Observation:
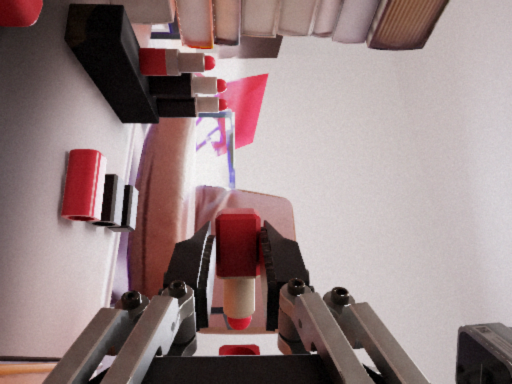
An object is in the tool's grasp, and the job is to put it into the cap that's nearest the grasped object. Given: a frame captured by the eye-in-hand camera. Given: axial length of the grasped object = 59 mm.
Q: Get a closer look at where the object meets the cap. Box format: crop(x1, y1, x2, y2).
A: crop(140, 224, 300, 384)
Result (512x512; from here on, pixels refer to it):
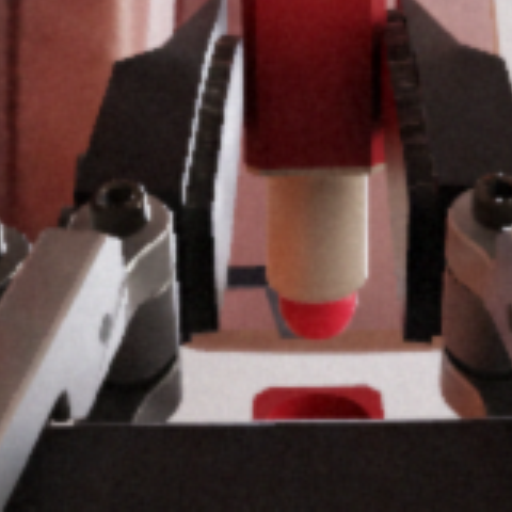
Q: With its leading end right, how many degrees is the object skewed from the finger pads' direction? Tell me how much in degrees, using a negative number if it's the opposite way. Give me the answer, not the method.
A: 0
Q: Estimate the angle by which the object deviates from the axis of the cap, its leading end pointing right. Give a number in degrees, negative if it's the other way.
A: 0
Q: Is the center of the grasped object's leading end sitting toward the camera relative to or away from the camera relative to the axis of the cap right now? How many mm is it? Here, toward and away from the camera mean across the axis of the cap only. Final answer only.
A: away, 4.4 mm
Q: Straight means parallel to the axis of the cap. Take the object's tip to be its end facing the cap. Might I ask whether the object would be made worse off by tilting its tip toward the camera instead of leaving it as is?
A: Yes
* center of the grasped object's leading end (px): (318, 333)
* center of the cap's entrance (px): (317, 425)
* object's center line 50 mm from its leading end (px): (314, 19)
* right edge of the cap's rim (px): (372, 424)
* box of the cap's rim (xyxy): [263, 393, 371, 461]
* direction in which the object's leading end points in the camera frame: [0.00, 0.99, 0.13]
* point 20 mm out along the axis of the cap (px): (317, 304)
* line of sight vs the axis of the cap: 56 deg
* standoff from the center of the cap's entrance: 12.7 mm
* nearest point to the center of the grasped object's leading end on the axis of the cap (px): (317, 349)
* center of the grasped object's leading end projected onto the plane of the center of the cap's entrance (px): (318, 408)
